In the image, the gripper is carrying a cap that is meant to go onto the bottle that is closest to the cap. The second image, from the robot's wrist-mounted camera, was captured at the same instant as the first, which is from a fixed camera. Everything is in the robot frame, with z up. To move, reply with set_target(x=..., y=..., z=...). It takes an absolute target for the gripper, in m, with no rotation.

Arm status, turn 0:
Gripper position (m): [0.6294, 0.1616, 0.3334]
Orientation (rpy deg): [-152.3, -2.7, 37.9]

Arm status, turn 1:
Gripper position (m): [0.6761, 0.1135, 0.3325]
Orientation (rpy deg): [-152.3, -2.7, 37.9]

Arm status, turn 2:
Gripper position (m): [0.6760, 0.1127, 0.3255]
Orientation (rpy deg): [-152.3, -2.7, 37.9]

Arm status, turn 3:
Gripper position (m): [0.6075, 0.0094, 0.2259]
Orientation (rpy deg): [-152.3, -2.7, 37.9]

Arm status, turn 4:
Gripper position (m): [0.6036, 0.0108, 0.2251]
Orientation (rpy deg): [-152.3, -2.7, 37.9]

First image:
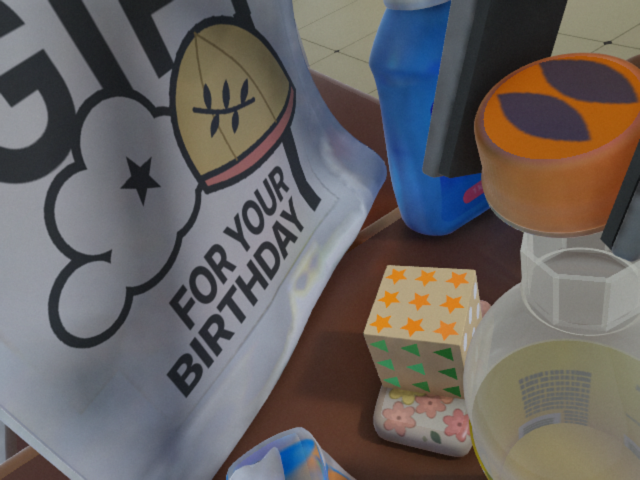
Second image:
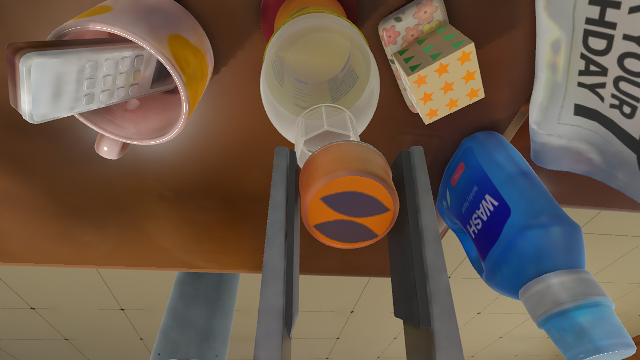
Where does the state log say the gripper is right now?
[0.6036, 0.0108, 0.2251]
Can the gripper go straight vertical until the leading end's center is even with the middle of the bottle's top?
set_target(x=0.6036, y=0.0108, z=0.2085)
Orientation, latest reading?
[-152.3, -2.7, 37.9]
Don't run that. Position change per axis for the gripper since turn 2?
[-0.0724, -0.1019, -0.1004]
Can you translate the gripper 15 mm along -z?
set_target(x=0.6036, y=0.0108, z=0.2101)
